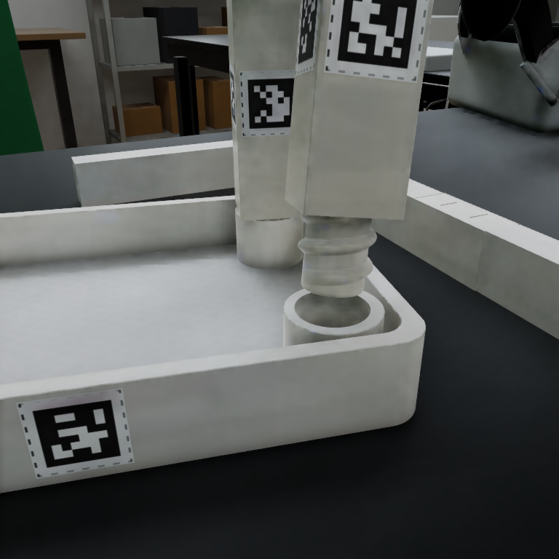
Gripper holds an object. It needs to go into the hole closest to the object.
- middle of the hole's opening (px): (332, 307)
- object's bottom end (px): (331, 289)
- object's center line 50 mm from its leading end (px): (348, 129)
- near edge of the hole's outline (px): (331, 327)
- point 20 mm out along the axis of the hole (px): (334, 250)
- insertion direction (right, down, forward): [0.01, 0.90, 0.45]
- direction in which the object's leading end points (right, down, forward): [-0.08, 0.96, 0.27]
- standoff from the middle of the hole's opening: 6 mm
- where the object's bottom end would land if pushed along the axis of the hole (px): (331, 304)
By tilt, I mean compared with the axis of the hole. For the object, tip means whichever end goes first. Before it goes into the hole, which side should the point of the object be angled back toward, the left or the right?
It should be angled back toward the right.
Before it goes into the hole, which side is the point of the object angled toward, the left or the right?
It's angled toward the left.
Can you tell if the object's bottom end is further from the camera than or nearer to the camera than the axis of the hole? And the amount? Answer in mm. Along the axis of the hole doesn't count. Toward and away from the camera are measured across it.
further, 2 mm
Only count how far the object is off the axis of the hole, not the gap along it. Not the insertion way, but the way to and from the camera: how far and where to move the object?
2 mm closer to the camera
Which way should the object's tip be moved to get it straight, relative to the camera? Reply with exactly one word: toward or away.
away
